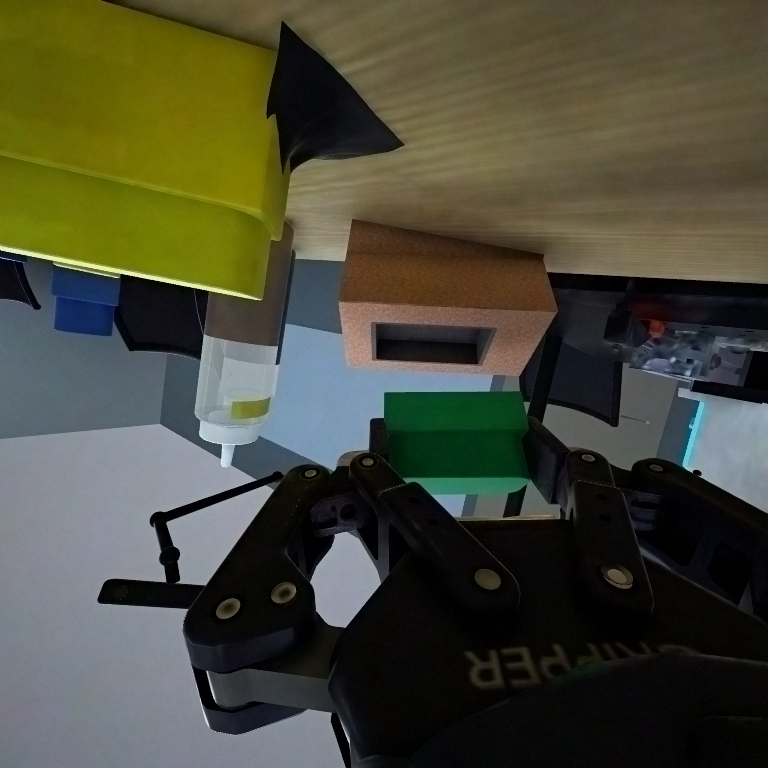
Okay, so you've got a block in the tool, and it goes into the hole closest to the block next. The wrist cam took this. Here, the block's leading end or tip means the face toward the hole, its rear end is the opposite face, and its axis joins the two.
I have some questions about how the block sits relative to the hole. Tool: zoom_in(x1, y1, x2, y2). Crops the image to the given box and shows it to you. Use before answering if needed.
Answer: zoom_in(330, 220, 650, 540)
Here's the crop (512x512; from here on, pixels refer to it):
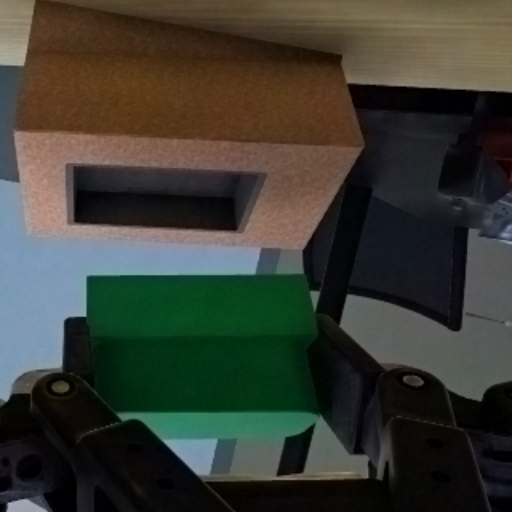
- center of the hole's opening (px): (160, 200)
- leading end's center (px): (188, 299)
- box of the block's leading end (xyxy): [86, 274, 307, 322]
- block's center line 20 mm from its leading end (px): (195, 361)
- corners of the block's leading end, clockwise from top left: (86, 275), (307, 274), (276, 320), (86, 322)
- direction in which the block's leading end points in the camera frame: [-0.01, -0.86, 0.51]

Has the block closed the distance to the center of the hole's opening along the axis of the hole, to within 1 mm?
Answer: no
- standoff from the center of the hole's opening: 0.0487 m
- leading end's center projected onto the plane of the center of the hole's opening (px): (182, 180)

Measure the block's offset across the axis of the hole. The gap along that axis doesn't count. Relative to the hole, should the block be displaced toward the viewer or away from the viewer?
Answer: Away from the viewer

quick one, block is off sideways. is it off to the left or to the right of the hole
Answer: to the right

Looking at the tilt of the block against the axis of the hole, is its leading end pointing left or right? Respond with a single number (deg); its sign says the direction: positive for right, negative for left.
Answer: -3

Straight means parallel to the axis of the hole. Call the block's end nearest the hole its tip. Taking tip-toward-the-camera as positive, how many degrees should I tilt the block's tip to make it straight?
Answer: -3 degrees

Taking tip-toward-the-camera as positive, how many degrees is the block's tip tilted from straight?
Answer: 3 degrees
